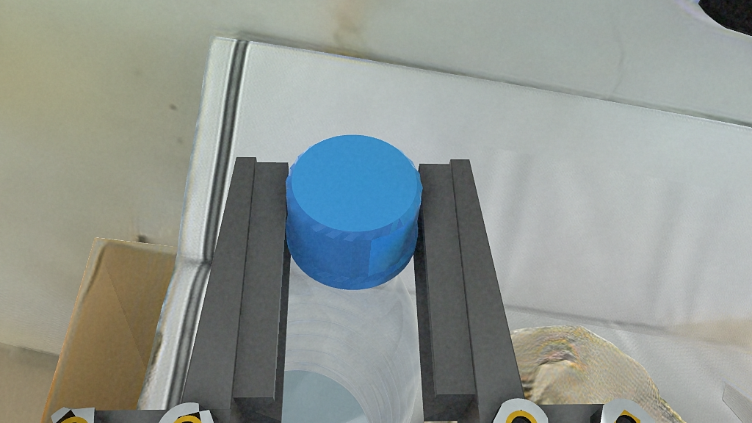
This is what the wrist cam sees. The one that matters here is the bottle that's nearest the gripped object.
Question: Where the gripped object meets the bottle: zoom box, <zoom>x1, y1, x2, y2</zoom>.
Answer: <zoom>240, 170, 450, 380</zoom>
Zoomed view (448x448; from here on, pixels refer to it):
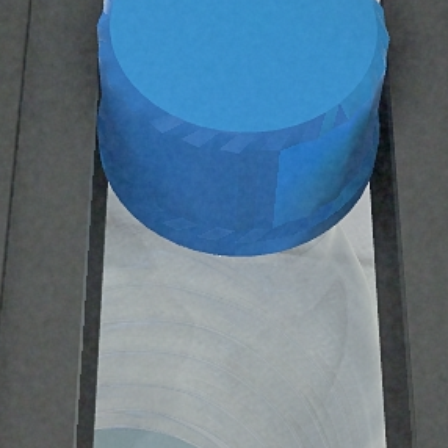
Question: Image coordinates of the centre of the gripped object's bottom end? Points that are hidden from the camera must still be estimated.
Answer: (238, 135)
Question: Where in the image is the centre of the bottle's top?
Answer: (246, 167)
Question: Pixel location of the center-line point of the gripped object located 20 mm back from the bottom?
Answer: (243, 28)
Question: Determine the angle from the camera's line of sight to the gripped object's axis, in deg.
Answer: 34°
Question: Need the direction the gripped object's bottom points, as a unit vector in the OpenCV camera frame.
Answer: [-0.06, 0.59, 0.80]
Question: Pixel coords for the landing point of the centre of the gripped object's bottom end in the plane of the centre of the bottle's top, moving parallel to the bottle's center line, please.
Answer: (227, 175)
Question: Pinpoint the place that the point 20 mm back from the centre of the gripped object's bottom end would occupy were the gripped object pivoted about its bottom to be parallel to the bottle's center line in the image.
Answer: (267, 31)
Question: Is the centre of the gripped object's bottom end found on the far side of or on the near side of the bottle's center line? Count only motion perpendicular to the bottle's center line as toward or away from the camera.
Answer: near side
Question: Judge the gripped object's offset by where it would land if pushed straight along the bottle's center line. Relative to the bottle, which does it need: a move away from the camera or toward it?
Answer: away
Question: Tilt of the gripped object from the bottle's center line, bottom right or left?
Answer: right
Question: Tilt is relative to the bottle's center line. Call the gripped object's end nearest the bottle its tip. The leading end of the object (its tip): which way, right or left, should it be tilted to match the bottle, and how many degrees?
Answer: Left, 7°
